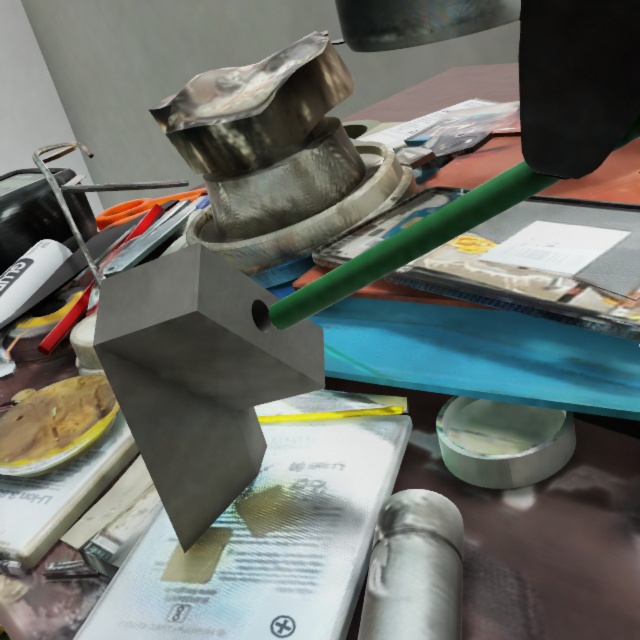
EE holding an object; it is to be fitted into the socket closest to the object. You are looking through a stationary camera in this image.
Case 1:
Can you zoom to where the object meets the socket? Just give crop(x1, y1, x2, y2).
crop(150, 210, 390, 450)
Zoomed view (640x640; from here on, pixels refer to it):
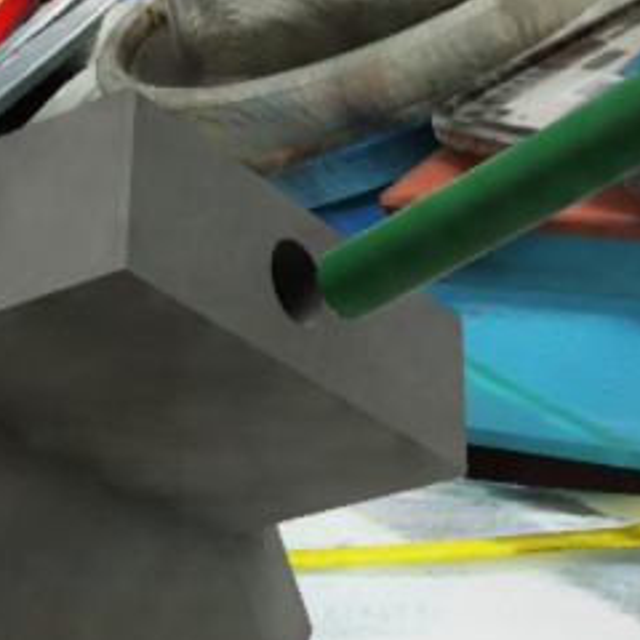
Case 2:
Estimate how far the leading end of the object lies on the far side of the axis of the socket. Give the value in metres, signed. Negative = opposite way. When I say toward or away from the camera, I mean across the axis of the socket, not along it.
-0.0070
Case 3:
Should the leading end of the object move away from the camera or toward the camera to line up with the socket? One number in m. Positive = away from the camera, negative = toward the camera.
0.0070
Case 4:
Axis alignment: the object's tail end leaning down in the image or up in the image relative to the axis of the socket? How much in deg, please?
up, 10°
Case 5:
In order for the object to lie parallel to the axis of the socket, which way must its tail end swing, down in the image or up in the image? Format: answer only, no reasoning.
down
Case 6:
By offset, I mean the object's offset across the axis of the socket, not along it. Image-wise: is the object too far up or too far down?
Too far down
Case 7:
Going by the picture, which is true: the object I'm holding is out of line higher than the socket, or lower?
lower
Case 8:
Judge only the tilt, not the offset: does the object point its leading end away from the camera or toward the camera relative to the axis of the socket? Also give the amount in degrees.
away, 3°
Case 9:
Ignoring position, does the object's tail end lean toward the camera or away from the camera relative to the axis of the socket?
toward
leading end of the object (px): (338, 289)
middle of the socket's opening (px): (297, 282)
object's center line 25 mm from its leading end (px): (574, 157)
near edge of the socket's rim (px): (274, 289)
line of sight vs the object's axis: 57°
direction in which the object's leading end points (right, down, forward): [-0.76, 0.41, 0.50]
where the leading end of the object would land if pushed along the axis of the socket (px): (262, 313)
